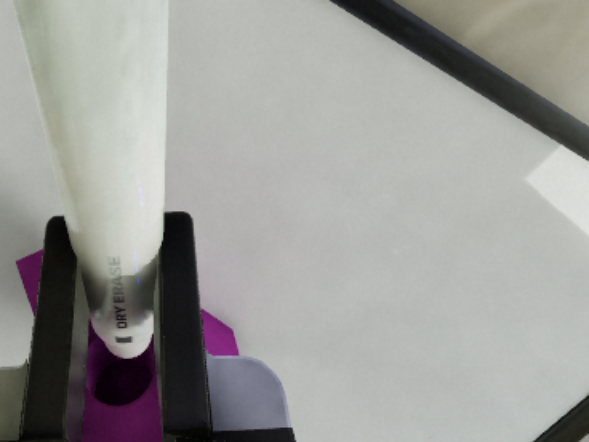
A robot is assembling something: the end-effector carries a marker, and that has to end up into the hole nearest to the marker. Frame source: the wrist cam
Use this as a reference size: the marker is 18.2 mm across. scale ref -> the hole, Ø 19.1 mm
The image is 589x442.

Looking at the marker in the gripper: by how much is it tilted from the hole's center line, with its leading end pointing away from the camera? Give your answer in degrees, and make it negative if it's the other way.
-1.7
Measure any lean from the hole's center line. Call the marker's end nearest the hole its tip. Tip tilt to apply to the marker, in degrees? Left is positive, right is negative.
-1.9°
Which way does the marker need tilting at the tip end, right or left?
Right
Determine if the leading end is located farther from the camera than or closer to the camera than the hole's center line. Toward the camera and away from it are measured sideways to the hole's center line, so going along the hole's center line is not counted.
Farther
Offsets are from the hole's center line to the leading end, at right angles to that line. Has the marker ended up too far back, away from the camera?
Yes
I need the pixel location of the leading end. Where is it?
(127, 334)
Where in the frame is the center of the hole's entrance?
(118, 364)
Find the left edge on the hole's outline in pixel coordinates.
(83, 375)
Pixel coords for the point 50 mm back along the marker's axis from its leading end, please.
(116, 229)
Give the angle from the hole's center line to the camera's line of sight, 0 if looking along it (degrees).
17.0 degrees
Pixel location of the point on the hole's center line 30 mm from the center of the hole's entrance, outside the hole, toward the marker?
(106, 321)
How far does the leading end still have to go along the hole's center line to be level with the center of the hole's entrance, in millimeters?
2 mm
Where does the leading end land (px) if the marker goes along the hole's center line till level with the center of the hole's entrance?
(128, 336)
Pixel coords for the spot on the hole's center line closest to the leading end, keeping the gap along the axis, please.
(118, 362)
